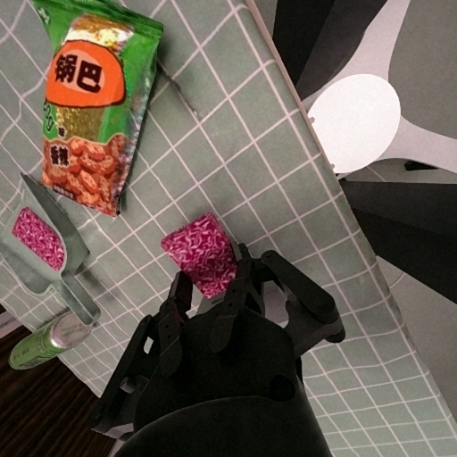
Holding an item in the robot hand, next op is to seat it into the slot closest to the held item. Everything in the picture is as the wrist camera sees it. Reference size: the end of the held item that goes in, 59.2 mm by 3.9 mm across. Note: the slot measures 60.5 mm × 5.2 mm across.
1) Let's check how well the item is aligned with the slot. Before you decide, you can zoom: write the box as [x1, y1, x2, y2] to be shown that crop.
[160, 220, 280, 340]
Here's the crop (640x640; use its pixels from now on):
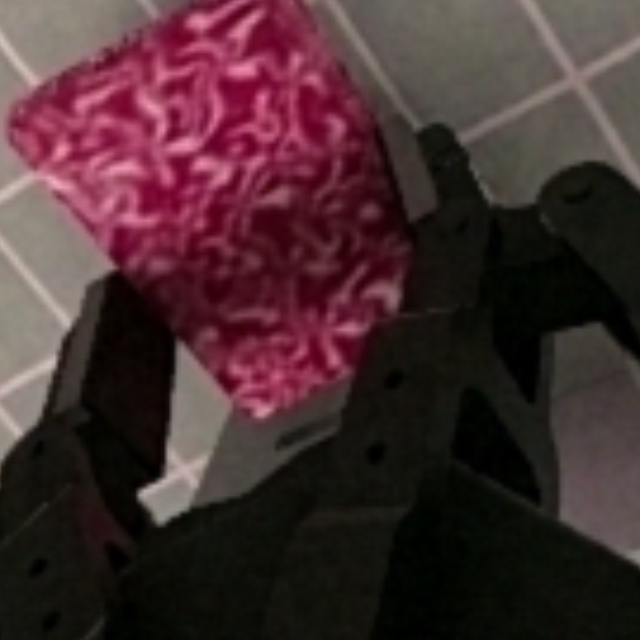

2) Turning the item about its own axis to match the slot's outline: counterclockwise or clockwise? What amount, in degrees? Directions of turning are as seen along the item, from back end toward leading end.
12 degrees clockwise

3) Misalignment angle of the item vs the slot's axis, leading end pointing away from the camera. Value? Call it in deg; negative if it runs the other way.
12

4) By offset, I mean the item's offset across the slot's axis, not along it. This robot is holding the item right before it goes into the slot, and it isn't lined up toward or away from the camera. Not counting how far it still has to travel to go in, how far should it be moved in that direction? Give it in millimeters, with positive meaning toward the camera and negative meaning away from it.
+5.8 mm
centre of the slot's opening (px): (388, 396)
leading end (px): (364, 358)
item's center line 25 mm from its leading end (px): (307, 280)
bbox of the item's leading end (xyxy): [259, 294, 477, 421]
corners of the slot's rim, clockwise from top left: (279, 435), (512, 335), (513, 351), (273, 452)
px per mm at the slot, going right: 4.8
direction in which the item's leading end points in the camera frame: [0.48, 0.79, 0.38]
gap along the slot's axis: 7.3 mm
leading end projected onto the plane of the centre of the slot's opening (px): (382, 384)
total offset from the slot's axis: 5.8 mm
